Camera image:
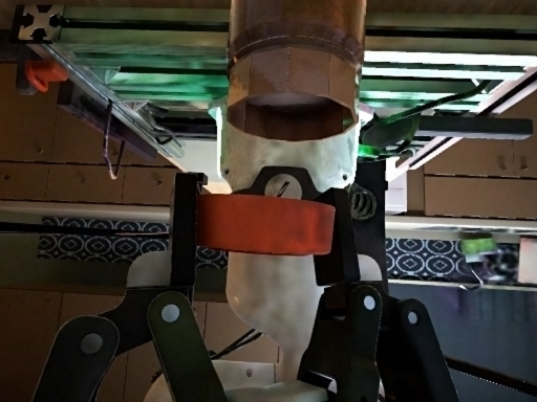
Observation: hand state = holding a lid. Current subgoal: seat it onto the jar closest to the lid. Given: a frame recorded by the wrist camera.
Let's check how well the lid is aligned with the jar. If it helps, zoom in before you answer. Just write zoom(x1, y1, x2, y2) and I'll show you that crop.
zoom(120, 0, 450, 330)
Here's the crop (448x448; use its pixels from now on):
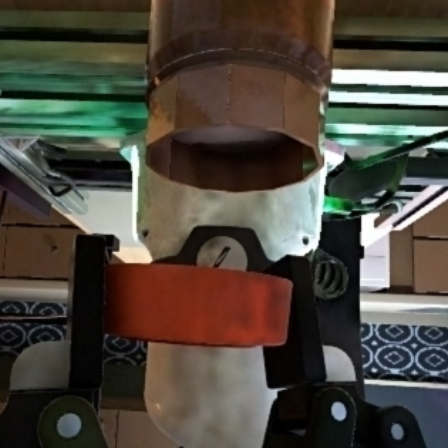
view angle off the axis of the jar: 68.3 deg
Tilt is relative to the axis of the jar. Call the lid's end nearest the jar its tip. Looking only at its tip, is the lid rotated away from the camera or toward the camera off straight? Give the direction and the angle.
Toward the camera, 1.7°
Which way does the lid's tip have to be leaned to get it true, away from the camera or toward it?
Away
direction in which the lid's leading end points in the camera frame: [0.07, -0.99, 0.10]
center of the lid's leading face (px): (192, 276)
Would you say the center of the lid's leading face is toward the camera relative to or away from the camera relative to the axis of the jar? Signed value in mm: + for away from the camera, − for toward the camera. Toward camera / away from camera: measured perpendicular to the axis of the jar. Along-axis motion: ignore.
+7.1
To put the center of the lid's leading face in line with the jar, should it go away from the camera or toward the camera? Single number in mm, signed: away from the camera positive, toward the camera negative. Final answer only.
-7.1
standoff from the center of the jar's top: 31.5 mm
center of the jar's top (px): (232, 165)
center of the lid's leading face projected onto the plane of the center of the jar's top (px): (198, 172)
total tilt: 2.1 deg
